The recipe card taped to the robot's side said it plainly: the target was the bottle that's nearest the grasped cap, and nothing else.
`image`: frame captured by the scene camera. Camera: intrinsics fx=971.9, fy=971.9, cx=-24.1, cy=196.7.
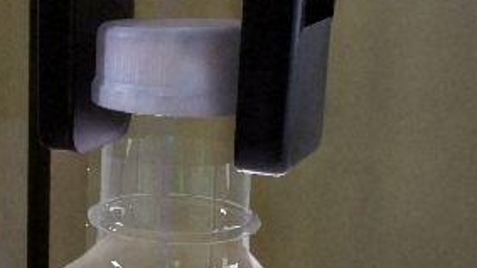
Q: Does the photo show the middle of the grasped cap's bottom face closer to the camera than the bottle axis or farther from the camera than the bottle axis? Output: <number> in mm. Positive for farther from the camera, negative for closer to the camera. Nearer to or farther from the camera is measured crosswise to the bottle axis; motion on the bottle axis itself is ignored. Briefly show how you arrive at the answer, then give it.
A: Leading end at (183, 102), bottle at (173, 209)
Gap along the axis ≈ 17.9 mm
Pushed straight on, it lands at (177, 213)
Its miss has a component of 3.5 px closer to the camera
Scale that way ≈ 1.58 px/mm
Offset = 3.5 / 1.58 = 2.2 mm
=> -2.2
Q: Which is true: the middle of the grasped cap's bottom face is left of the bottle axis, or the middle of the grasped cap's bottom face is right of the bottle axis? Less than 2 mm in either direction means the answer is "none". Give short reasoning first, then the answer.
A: Leading end at (183, 102), bottle at (173, 209)
Gap along the axis ≈ 17.9 mm
Pushed straight on, it lands at (177, 213)
Its miss has a component of 4.8 px right
Scale that way ≈ 6.34 px/mm
Offset = 4.8 / 6.34 = 0.8 mm
=> none
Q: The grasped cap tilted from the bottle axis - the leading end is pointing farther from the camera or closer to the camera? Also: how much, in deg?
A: 0°
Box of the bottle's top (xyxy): [87, 189, 260, 233]
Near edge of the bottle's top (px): (171, 233)
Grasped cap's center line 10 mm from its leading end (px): (186, 37)
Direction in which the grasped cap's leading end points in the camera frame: [0.01, 0.97, 0.25]
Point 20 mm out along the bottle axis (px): (178, 86)
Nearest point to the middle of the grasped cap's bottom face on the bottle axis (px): (178, 99)
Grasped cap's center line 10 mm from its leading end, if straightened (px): (186, 37)
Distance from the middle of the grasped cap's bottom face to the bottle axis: 2.3 mm
